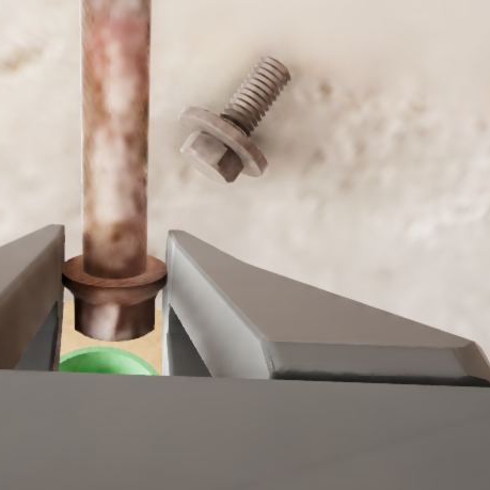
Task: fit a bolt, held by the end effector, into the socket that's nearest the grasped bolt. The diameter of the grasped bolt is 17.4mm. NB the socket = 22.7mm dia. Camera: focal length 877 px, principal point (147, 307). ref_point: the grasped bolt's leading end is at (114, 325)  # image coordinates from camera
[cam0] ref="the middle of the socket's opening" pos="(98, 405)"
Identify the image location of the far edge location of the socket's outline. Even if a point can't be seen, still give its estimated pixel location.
(97, 351)
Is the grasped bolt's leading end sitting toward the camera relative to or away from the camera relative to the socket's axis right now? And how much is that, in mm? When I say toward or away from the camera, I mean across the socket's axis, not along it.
6 mm away
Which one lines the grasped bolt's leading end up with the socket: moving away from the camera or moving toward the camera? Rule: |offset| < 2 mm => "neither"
Toward
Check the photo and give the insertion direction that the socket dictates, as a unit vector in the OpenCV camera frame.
[-0.02, 0.59, 0.81]
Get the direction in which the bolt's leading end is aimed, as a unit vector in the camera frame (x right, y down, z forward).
[-0.02, 0.92, 0.38]
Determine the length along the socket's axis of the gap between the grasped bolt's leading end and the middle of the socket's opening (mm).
16
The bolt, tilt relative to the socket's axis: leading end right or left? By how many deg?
1° left
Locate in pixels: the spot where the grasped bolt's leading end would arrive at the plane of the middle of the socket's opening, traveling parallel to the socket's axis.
(115, 378)
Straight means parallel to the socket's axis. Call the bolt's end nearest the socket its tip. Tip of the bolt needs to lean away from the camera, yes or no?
Yes
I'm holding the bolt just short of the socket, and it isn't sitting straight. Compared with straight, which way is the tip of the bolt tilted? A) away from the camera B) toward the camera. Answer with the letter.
B
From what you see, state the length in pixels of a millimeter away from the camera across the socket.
5.0
